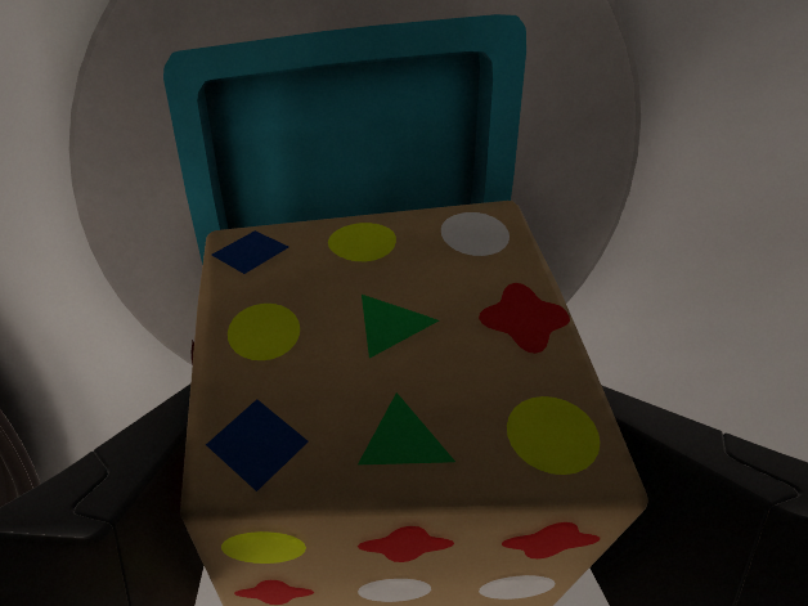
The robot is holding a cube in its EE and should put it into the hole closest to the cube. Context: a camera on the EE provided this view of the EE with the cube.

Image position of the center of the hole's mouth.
(348, 205)

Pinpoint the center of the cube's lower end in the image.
(362, 314)

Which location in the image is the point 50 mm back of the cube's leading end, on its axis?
(390, 547)

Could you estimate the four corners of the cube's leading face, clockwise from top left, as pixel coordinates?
(205, 226), (516, 195), (478, 380), (255, 397)

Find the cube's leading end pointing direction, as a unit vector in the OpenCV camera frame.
[-0.01, -0.75, 0.66]

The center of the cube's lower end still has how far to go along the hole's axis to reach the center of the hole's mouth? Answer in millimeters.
16.7 mm

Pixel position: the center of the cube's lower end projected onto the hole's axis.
(354, 240)

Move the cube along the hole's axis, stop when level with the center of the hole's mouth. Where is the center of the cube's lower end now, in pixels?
(356, 275)

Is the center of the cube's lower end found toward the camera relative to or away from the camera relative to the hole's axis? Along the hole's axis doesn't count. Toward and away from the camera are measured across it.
Away

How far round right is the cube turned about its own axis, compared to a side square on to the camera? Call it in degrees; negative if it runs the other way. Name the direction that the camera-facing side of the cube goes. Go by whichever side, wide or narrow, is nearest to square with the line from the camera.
3

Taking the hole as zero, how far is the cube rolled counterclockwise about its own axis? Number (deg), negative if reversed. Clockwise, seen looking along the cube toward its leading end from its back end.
0

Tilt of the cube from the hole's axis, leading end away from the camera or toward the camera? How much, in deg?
Toward, 13°
